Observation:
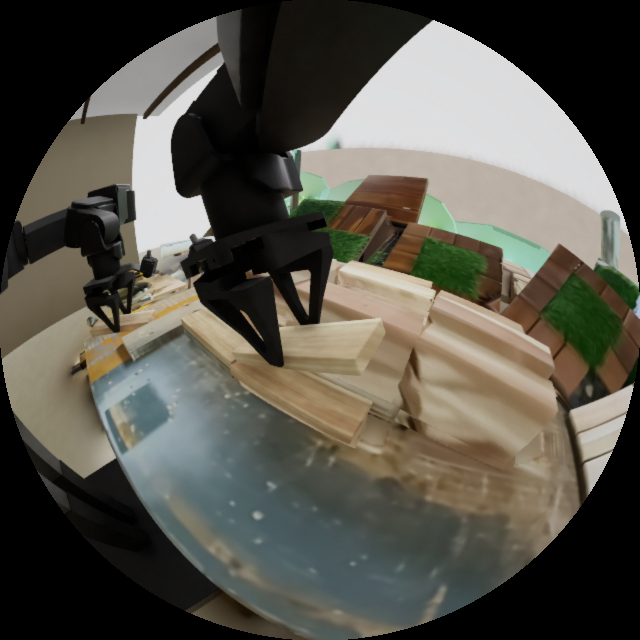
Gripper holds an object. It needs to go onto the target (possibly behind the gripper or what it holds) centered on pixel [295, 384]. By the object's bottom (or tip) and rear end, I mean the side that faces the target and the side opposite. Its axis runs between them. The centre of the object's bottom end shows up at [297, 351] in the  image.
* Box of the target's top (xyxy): [228, 345, 373, 438]
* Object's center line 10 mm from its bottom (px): [293, 342]
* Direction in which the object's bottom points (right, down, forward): [0.37, 0.86, 0.34]
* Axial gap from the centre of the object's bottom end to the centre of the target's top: 0.0414 m
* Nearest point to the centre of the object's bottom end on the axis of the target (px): [295, 352]
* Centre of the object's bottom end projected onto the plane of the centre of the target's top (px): [297, 384]
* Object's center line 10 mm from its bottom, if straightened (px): [298, 342]
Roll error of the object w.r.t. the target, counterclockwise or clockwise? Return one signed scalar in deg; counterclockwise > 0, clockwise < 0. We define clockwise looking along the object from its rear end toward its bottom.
-2
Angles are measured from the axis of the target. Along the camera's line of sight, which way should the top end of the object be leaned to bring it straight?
Toward the camera
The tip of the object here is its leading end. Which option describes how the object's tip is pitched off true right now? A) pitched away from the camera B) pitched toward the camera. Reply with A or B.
B
